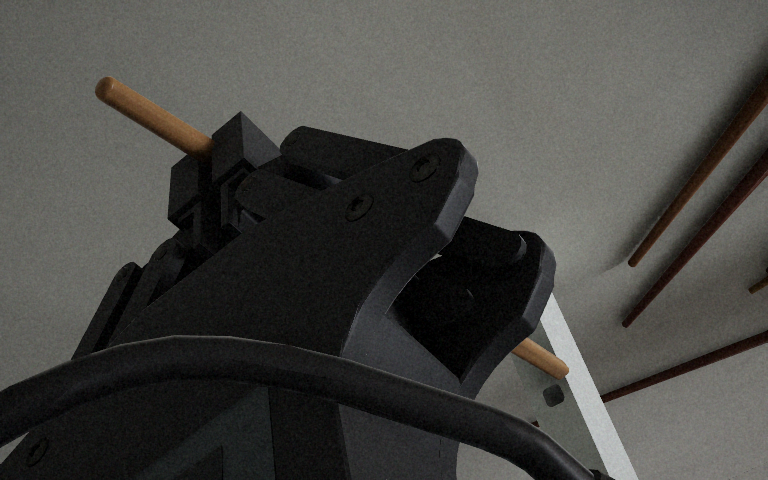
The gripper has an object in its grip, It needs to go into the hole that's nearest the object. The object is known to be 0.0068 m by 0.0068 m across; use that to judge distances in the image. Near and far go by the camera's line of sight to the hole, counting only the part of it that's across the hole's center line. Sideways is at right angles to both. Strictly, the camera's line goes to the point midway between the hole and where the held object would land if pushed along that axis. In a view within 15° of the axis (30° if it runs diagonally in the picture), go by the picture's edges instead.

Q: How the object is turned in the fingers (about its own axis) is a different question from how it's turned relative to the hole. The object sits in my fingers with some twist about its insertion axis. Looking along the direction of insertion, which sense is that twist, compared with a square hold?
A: Counterclockwise
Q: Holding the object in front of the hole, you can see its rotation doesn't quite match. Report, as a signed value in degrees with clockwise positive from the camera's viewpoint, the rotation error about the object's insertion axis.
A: -13 degrees
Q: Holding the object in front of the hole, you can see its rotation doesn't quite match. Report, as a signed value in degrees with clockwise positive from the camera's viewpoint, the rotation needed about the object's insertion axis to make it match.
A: +13 degrees
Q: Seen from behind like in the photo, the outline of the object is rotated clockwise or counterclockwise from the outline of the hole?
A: counterclockwise
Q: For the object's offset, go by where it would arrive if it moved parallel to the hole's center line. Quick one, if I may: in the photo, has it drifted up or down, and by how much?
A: Up, 10.0 mm
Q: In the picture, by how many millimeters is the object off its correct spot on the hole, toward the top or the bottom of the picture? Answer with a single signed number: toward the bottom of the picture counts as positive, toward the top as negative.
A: -10.0 mm
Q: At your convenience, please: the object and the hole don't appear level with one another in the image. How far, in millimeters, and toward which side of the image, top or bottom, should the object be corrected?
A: Toward the bottom, 10.0 mm
